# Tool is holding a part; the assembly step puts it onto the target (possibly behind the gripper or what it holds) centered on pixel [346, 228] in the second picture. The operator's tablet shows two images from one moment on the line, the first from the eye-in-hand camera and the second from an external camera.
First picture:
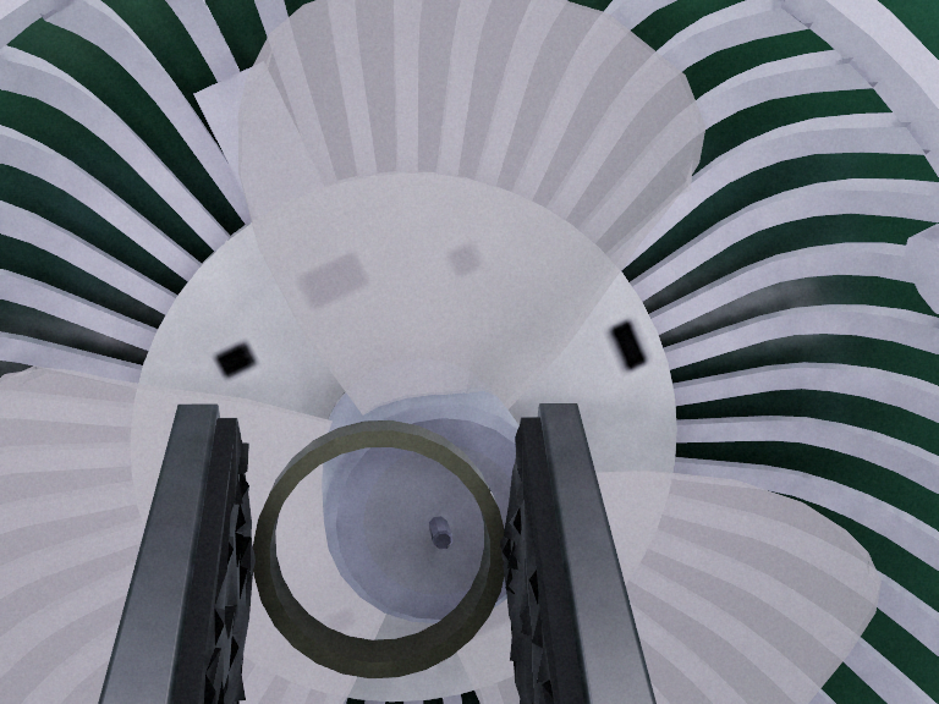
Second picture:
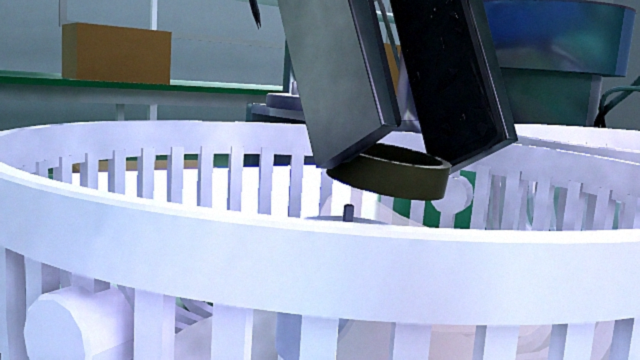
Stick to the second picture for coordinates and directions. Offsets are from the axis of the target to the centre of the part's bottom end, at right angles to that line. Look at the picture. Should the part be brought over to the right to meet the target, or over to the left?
left
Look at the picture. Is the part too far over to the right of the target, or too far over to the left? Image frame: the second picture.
right
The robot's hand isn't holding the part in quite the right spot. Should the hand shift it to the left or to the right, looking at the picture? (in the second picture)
It should shift it to the left.
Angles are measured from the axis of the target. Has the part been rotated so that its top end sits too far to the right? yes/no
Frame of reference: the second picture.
yes
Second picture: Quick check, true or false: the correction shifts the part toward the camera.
True
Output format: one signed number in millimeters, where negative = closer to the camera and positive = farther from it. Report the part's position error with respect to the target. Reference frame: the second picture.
4.1
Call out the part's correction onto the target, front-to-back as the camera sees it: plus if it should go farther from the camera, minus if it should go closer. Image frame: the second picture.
-4.1 mm
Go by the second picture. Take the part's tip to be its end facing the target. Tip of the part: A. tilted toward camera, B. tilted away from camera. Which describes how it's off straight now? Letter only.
B
